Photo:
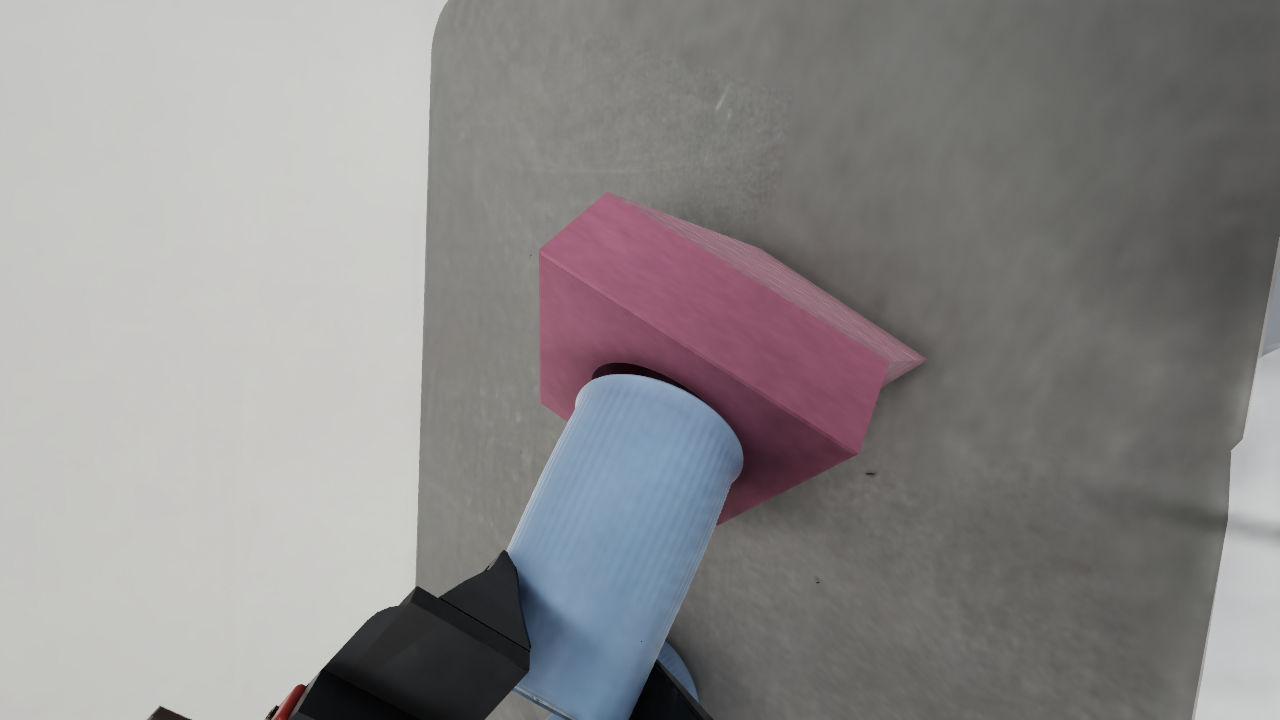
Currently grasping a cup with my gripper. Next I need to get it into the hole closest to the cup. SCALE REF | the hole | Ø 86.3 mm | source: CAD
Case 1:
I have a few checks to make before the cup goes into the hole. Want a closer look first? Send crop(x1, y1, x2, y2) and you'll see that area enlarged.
crop(320, 80, 960, 720)
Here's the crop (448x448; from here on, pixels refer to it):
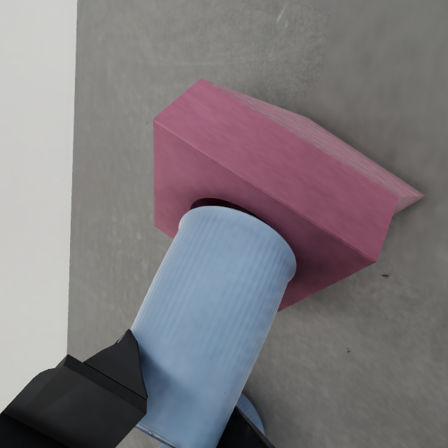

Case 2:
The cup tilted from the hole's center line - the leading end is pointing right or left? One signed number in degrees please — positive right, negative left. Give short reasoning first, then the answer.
Leading end at (234, 249)
50 mm back along its center line: (204, 317)
If it were straight, that would be at (192, 314)
The difference has a component of 11.6 px right
At about 1.72 px/mm, that's 11.6 / 1.72 = 6.7 mm
Its tail end leans asin(6.7 / 50) = 8° that way, so its leading end points left
Answer: -8

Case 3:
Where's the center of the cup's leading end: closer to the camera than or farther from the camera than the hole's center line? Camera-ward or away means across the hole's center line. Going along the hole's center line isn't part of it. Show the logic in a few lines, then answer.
Leading end at (234, 249), hole at (239, 242)
Gap along the axis ≈ 9.3 mm
Pushed straight in, it lands at (241, 239)
Its miss has a component of 3.4 px closer to the camera
Scale that way ≈ 0.63 px/mm
Offset = 3.4 / 0.63 = 5.4 mm
Answer: closer

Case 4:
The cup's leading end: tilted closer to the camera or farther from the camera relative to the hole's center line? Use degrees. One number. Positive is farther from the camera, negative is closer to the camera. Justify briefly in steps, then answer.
If it were straight, the cup would be seen about 66° from end-on
It's seen about 58° from end-on
Its tail end leans 66 - 58 = 8° closer to the camera, so its leading end points farther from the camera
Answer: 8

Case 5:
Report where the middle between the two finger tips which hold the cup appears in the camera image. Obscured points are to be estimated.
(174, 367)

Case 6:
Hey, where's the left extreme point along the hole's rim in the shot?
(189, 208)

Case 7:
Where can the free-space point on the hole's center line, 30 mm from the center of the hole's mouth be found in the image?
(216, 276)

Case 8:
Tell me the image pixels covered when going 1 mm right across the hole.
1.4
